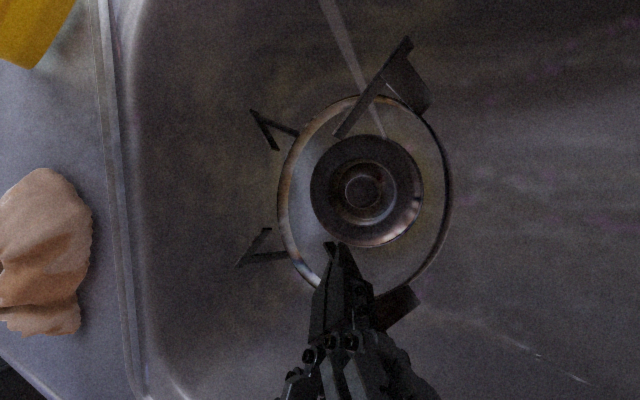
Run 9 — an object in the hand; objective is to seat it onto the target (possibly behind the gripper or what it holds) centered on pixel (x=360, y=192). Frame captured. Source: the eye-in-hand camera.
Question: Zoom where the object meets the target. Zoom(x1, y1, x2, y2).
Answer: zoom(180, 30, 520, 370)
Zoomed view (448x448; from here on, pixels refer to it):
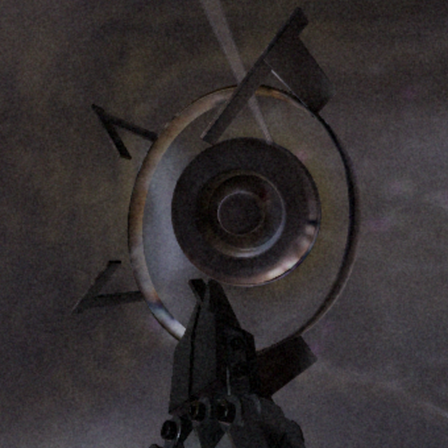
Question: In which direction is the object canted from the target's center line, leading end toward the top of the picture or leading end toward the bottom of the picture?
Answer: down
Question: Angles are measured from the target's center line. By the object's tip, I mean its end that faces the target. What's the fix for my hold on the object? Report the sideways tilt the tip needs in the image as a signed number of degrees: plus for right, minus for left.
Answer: -21°
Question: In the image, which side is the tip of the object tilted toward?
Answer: Right
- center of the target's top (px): [237, 214]
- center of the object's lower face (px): [219, 219]
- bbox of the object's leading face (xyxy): [140, 93, 361, 352]
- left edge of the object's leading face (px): [141, 219]
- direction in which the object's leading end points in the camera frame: [0.68, 0.09, 0.73]
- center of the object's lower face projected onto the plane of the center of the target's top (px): [237, 213]
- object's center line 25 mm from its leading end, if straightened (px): [208, 223]
